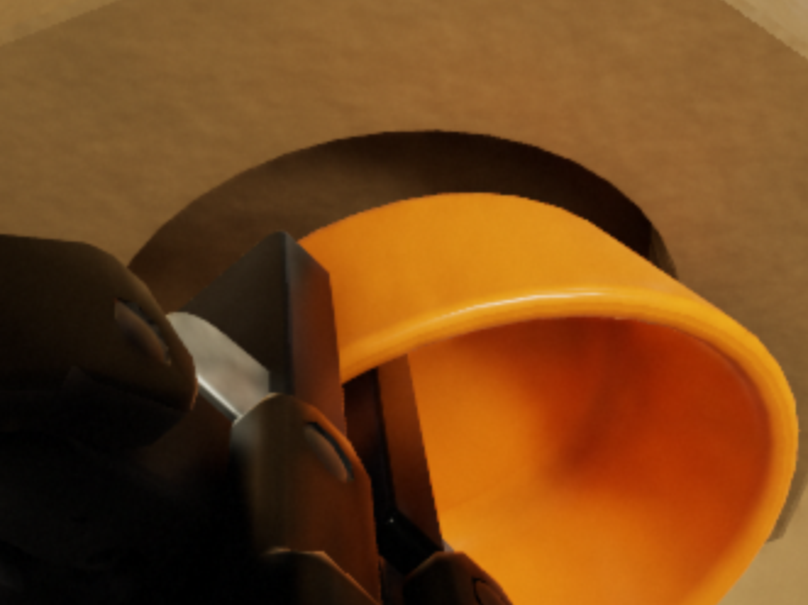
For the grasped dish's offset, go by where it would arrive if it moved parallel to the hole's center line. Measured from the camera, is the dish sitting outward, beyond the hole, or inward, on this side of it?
Inward
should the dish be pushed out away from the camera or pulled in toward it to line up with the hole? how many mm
pushed out away from the camera, 3 mm
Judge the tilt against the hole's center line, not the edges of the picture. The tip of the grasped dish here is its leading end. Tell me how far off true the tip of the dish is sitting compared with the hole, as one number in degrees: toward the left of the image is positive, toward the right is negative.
10°
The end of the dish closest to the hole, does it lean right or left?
It leans left.
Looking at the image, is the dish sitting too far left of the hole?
No
